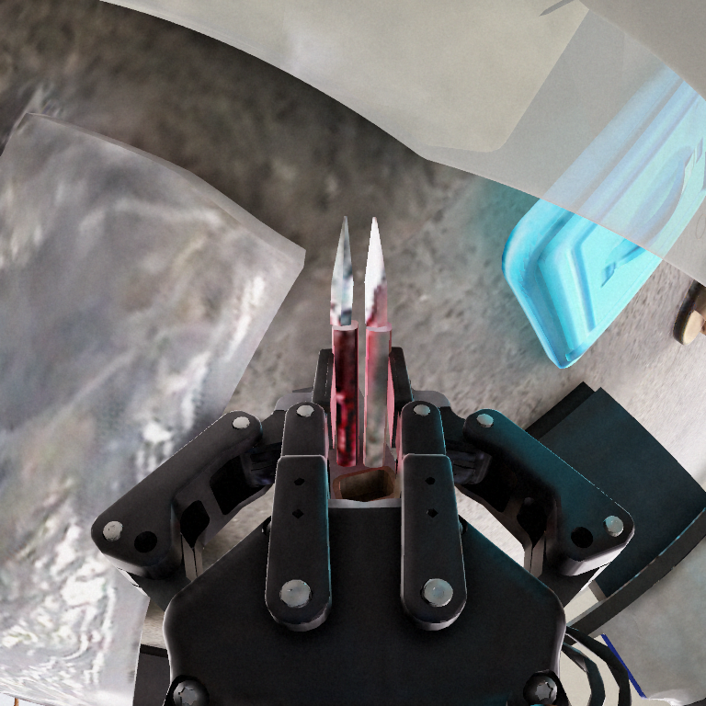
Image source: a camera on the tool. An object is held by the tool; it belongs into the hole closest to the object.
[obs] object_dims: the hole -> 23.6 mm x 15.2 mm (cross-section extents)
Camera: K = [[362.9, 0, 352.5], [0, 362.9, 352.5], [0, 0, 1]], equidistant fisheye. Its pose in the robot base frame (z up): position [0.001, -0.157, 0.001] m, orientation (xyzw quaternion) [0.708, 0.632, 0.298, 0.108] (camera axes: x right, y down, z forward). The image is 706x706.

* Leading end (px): [360, 458]
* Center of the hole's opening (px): [366, 486]
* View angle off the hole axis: 35.3 degrees
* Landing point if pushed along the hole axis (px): [360, 462]
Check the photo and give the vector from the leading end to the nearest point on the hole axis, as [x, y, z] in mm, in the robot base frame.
[0.0, -1.9, 14.1]
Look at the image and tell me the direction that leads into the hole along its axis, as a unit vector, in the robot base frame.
[1.00, -0.02, 0.00]
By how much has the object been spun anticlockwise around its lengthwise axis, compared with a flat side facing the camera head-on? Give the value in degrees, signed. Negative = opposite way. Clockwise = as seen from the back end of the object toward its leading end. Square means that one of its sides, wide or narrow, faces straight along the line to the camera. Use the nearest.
-0.2
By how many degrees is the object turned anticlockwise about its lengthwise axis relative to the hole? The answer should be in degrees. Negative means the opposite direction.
-18.3
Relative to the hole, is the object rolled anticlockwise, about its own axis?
No
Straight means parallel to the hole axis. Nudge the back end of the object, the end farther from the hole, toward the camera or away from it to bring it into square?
Toward the camera
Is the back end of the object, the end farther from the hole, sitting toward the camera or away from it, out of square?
Away from it
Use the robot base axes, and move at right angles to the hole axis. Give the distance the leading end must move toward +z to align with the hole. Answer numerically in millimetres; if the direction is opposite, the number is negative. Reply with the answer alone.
+14.1
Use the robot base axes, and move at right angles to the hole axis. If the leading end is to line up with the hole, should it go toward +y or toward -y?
-y
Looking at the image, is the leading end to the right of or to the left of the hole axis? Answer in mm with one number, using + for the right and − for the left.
-2.8
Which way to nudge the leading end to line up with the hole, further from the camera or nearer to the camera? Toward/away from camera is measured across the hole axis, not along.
Nearer
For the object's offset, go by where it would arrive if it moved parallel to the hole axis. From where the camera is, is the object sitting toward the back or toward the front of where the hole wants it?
back
